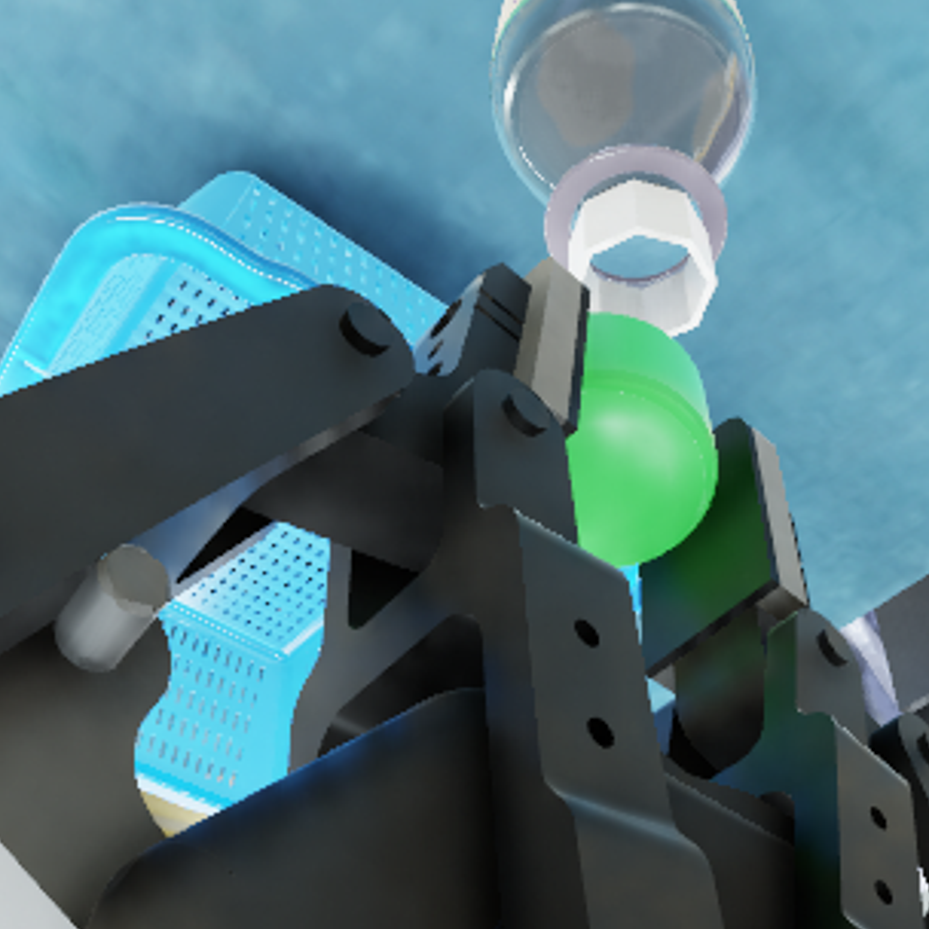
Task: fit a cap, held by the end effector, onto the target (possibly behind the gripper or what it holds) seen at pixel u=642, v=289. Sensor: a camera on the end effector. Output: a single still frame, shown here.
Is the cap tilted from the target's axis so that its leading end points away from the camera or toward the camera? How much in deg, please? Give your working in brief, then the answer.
Leading end at [598, 409]
10 mm back along its center line: [600, 445]
If it were straight, that would be at [600, 457]
The difference has a component of 11.0 px toward the camera
At about 5.31 px/mm, that's 11.0 / 5.31 = 2.1 mm
Its rear end leans asin(2.1 / 10) = 12° that way, so its leading end points away from the camera
Answer: Away, 12°
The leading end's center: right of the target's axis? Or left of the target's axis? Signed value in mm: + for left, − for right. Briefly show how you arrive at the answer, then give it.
Leading end at [598, 409], target at [642, 289]
Gap along the axis ≈ 34.7 mm
Pushed straight on, it lands at [593, 273]
Its miss has a component of 47.6 px left
Scale that way ≈ 5.9 px/mm
Offset = 47.6 / 5.9 = 8.1 mm
Answer: 8.1
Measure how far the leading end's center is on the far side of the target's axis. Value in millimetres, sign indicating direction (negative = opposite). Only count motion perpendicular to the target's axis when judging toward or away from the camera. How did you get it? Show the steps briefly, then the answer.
Leading end at [598, 409], target at [642, 289]
Gap along the axis ≈ 34.7 mm
Pushed straight on, it lands at [593, 273]
Its miss has a component of 18.9 px toward the camera
Scale that way ≈ 4.83 px/mm
Offset = 18.9 / 4.83 = 3.9 mm
Answer: -3.9
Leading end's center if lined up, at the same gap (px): [655, 425]
